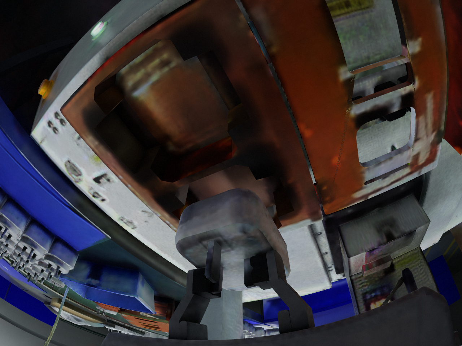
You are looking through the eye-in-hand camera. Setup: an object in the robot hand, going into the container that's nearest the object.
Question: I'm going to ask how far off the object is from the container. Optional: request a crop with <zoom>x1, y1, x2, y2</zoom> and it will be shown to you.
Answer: <zoom>120, 90, 350, 320</zoom>
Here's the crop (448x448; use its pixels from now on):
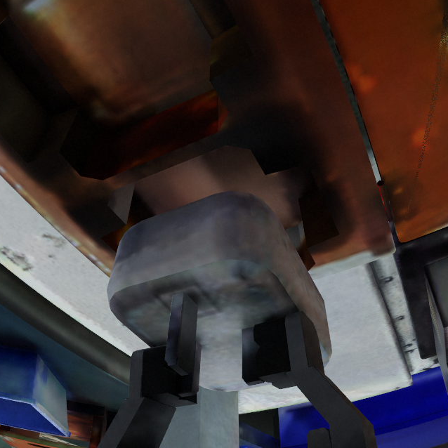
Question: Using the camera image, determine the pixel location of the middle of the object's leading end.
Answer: [230, 274]
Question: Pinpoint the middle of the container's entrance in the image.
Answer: [219, 238]
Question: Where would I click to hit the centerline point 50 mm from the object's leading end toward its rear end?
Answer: [228, 399]
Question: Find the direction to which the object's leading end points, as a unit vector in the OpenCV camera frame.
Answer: [0.03, -0.58, 0.81]
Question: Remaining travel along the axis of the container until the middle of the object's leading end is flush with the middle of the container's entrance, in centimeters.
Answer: 2.24 cm
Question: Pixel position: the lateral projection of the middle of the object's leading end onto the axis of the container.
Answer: [219, 283]
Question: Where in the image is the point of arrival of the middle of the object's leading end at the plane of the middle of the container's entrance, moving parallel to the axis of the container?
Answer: [229, 228]
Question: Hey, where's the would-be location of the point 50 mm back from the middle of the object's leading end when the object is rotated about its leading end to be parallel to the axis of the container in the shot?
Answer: [232, 403]
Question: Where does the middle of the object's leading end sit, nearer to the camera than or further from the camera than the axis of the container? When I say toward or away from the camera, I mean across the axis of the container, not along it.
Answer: nearer
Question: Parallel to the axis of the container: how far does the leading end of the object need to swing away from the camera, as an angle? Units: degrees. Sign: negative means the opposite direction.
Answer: -5
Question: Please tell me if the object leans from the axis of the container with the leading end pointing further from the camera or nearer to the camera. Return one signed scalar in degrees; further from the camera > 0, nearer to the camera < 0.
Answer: 5
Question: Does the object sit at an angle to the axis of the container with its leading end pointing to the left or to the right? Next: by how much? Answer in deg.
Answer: right, 1 degree
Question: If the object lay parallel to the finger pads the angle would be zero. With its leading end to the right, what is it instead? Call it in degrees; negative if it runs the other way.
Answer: 0
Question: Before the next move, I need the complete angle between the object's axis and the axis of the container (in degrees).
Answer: 5 degrees
